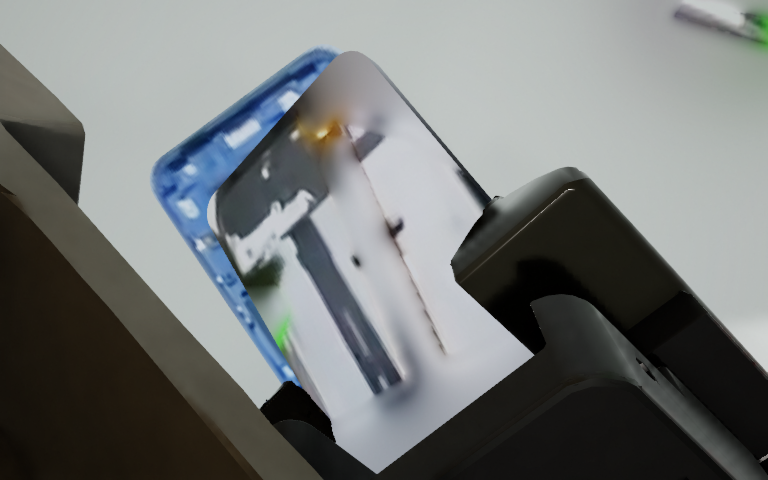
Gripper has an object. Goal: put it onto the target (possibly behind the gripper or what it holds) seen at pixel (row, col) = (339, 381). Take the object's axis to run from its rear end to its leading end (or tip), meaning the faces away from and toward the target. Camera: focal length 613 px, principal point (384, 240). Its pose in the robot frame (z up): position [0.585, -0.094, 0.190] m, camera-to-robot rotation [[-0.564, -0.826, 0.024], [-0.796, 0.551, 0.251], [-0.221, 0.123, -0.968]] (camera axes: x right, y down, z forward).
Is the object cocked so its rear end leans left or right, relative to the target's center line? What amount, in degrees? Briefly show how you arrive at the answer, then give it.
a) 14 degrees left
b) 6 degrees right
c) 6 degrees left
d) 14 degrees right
Leading end at (418, 331)
10 mm back along its center line: (402, 333)
If it were straight, that would be at (411, 341)
The difference has a component of 9.4 px left
At about 3.91 px/mm, that's 9.4 / 3.91 = 2.4 mm
Its rear end leans asin(2.4 / 10) = 14° that way, so its leading end points right
So: a
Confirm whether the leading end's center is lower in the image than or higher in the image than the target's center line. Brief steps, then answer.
Leading end at (418, 331), target at (381, 339)
Gap along the axis ≈ 23.0 mm
Pushed straight on, it lands at (430, 310)
Its miss has a component of 31.7 px up in the image
Scale that way ≈ 3.17 px/mm
Offset = 31.7 / 3.17 = 10.0 mm
So: higher
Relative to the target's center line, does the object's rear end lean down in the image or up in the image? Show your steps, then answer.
Leading end at (418, 331)
10 mm back along its center line: (402, 333)
If it were straight, that would be at (411, 341)
The difference has a component of 6.6 px up in the image
At about 3.85 px/mm, that's 6.6 / 3.85 = 1.7 mm
Its rear end leans asin(1.7 / 10) = 10° that way, so its leading end points down in the image
So: up
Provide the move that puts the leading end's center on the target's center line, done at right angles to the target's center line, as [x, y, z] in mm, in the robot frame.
[0.7, 18.3, 0.0]
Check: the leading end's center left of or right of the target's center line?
right
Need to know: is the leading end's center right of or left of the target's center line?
right
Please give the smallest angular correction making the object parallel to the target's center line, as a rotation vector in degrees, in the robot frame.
[6, -16, 0]
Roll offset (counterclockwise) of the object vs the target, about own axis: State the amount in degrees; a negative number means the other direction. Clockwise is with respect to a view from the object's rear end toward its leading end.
9
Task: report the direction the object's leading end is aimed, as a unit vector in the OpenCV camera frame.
[0.44, 0.06, 0.89]
